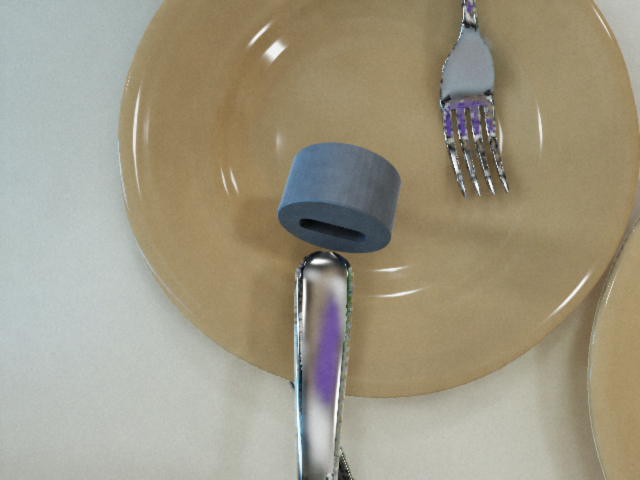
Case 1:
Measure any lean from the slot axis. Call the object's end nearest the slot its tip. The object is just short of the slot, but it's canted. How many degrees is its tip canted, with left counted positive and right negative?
+11°
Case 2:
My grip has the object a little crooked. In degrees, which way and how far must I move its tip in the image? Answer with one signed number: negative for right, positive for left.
-11°
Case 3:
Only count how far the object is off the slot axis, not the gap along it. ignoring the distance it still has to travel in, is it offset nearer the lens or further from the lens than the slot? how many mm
further from the lens, 6.0 mm
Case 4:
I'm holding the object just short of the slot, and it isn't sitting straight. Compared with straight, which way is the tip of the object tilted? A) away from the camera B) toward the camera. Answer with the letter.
B
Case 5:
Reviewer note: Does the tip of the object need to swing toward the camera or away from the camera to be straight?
The tip needs to swing 3° away from the camera.
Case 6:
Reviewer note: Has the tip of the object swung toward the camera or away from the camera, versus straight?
The tip has swung 3° toward the camera.
